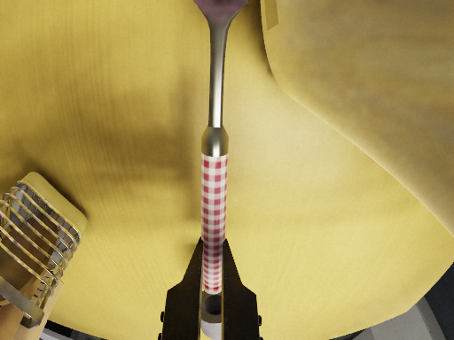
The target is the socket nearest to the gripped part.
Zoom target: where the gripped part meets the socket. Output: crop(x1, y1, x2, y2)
crop(170, 240, 270, 340)
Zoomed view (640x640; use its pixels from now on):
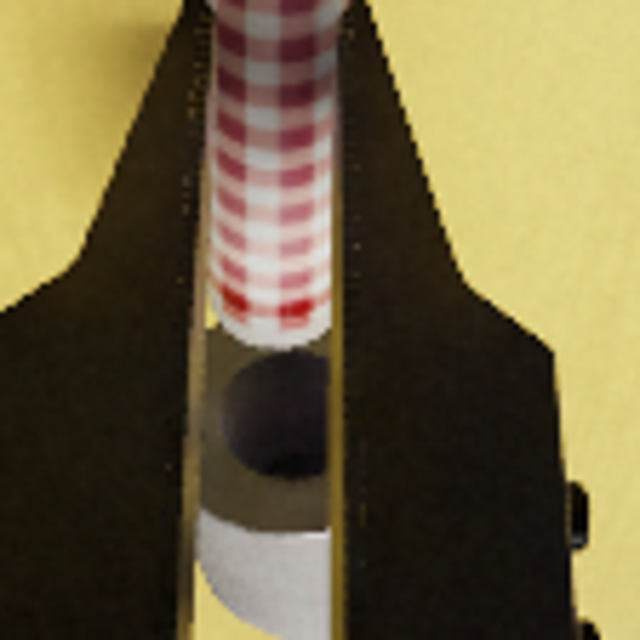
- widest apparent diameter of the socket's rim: 152 px
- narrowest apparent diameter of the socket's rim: 127 px
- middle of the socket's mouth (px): (292, 414)
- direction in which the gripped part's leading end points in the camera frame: [-0.05, 0.87, 0.49]
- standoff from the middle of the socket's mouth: 23 mm
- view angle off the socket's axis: 26°
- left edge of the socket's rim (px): (217, 423)
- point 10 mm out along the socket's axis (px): (286, 376)
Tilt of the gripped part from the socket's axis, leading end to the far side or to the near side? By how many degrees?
far side, 1°
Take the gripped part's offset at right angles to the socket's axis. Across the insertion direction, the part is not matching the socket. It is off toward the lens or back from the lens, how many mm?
Back from the lens, 3 mm.
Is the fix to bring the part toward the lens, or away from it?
Toward the lens, 3 mm.
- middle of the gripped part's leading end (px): (276, 298)
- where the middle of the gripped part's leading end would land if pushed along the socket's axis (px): (290, 392)
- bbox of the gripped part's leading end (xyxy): [209, 245, 343, 354]
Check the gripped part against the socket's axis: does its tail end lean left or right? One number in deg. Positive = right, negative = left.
4
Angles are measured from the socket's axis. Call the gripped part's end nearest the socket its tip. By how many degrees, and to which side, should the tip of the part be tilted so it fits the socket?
4° to the right
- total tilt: 4°
